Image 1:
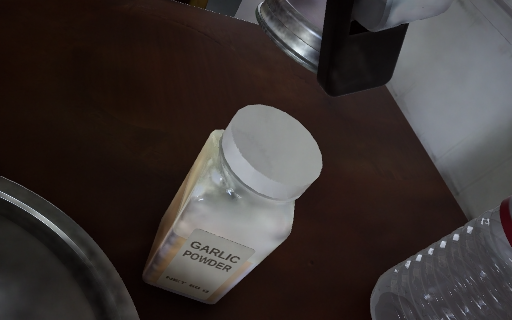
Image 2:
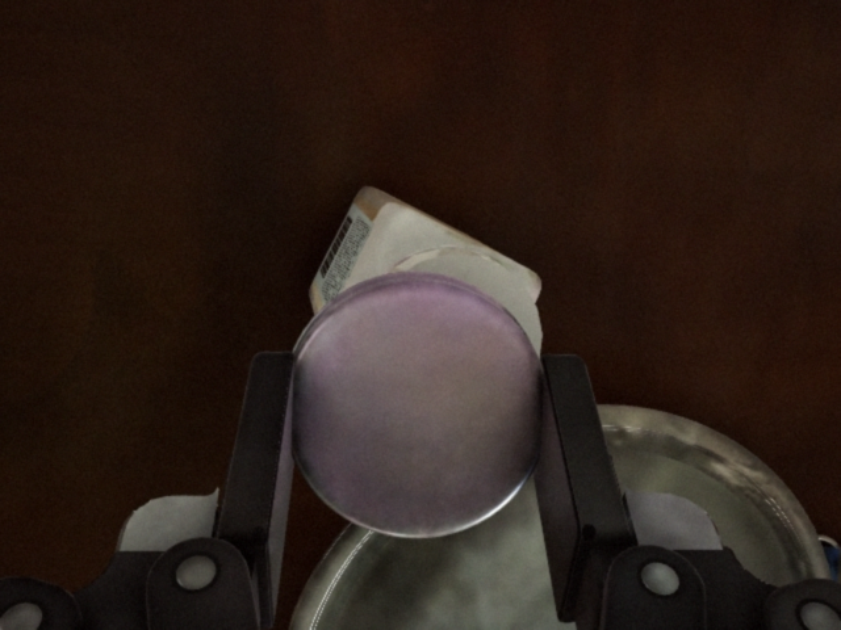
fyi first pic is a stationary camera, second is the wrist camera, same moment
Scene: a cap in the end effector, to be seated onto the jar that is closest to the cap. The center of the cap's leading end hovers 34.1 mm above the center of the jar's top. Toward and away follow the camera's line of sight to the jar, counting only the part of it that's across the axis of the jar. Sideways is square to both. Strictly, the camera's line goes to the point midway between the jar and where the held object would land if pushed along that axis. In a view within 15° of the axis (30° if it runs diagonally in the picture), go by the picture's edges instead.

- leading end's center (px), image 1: (313, 45)
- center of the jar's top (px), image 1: (278, 142)
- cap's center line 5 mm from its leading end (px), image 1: (321, 32)
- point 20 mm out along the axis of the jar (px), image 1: (307, 105)
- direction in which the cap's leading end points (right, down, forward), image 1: [-0.47, 0.66, 0.58]
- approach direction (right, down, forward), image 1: [-0.45, 0.59, 0.67]
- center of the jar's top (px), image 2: (454, 343)
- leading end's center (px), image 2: (414, 398)
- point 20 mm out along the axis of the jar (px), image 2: (475, 369)
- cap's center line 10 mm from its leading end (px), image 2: (418, 413)
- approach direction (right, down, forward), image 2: [-0.16, -0.21, 0.96]
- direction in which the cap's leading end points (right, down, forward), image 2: [-0.07, -0.14, 0.99]
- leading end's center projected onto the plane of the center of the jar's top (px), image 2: (389, 349)
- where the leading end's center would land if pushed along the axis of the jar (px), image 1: (265, 114)

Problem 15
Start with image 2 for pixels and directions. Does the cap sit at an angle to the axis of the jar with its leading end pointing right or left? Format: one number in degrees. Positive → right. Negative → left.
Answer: +6

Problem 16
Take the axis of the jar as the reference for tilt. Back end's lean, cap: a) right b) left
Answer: b

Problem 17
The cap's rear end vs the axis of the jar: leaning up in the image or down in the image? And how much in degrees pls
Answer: up, 4°

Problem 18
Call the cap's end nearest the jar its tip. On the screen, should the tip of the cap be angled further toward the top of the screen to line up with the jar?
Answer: Yes

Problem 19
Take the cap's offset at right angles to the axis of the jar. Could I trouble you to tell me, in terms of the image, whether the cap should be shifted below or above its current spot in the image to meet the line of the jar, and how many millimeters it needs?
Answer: Above, 0.7 mm

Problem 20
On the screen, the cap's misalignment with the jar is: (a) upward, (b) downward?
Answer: (b) downward

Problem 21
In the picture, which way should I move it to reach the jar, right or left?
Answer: right

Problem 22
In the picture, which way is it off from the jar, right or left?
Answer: left
